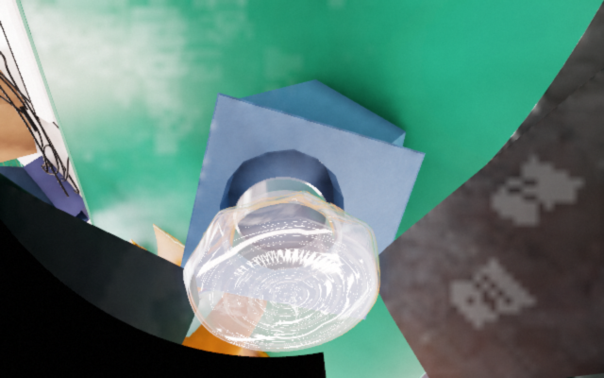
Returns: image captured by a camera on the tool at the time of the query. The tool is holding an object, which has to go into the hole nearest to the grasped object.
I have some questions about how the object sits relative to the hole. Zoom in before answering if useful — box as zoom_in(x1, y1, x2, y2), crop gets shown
zoom_in(160, 70, 420, 330)
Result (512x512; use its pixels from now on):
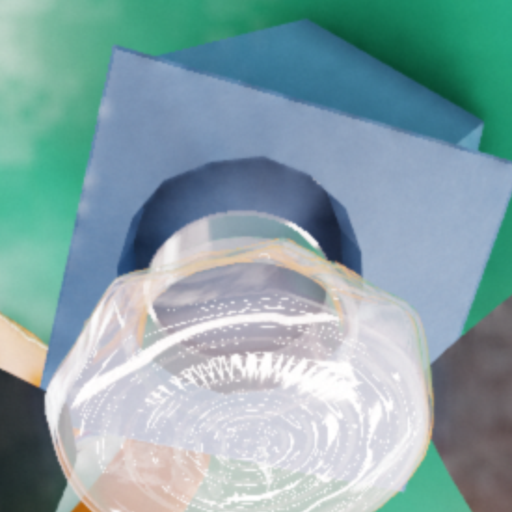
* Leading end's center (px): (239,292)
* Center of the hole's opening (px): (242,281)
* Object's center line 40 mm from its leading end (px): (250,439)
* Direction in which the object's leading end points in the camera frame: [-0.10, -0.51, 0.85]
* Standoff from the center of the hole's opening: 8 mm
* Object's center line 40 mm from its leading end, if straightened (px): (246,374)
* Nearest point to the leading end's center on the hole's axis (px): (243,292)
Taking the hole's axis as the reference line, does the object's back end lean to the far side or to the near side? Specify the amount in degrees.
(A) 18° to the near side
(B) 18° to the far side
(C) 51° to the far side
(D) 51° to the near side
B
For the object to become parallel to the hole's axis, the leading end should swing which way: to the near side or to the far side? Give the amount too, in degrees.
Far side, 18°
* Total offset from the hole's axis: 1 mm
